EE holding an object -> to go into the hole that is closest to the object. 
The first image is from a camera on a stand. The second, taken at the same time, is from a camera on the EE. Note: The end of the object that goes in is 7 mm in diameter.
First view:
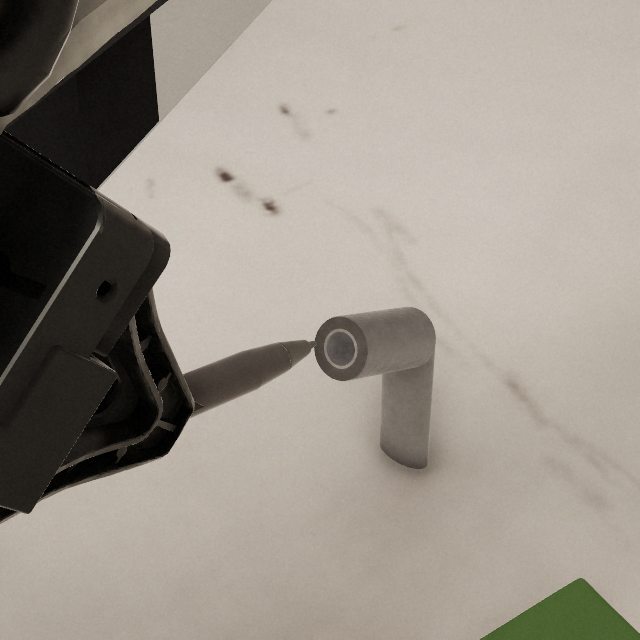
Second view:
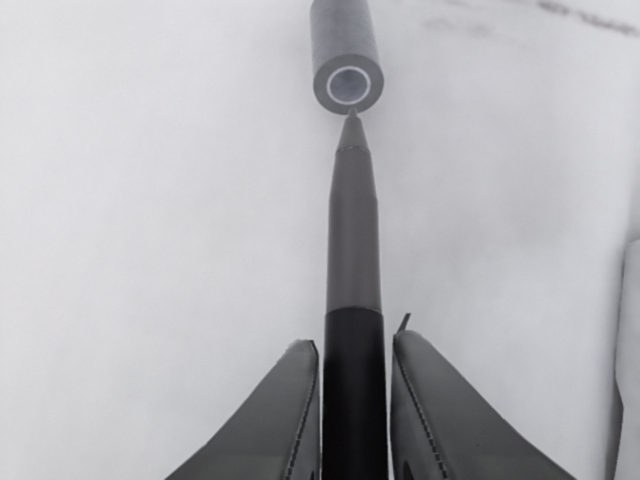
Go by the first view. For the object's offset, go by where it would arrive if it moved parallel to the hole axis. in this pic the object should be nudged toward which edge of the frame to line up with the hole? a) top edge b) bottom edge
b

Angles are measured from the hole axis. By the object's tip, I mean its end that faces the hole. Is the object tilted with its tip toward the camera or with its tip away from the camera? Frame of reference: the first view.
It's tilted 12° with its tip toward the camera.

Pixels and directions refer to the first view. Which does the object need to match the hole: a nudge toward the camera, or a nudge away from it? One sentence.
It needs a nudge away from the camera.

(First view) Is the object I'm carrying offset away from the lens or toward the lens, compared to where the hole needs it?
It's offset toward the lens.

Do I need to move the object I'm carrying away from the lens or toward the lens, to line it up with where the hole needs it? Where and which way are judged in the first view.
I need to move it away from the lens.

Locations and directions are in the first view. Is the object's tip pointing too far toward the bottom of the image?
No
